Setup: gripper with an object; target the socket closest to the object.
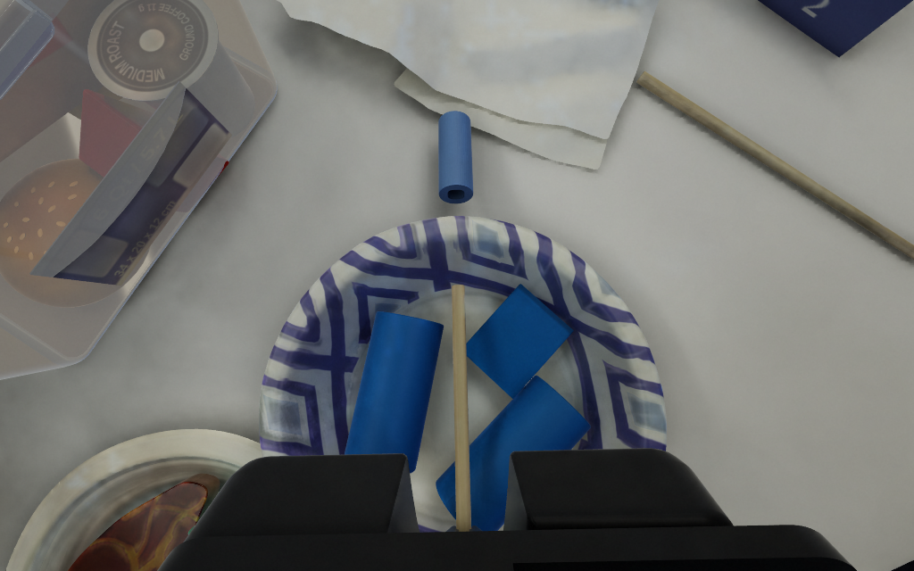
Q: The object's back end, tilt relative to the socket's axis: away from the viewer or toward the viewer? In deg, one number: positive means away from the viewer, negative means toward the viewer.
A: 1

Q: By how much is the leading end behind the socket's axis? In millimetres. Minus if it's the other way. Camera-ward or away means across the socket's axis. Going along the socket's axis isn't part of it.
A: 3

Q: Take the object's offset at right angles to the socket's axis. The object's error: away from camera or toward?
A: Away from the camera.

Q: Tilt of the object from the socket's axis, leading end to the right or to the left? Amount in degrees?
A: 0°

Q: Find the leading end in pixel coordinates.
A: [458, 286]

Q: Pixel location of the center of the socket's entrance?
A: [456, 194]

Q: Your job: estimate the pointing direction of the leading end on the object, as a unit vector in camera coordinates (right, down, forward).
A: [-0.02, -0.95, 0.32]

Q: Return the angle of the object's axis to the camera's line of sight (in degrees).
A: 71°

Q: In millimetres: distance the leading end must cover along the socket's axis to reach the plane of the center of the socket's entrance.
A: 41 mm

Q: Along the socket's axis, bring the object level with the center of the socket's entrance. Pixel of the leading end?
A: [456, 198]

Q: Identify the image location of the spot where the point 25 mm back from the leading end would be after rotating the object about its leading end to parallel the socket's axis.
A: [459, 348]
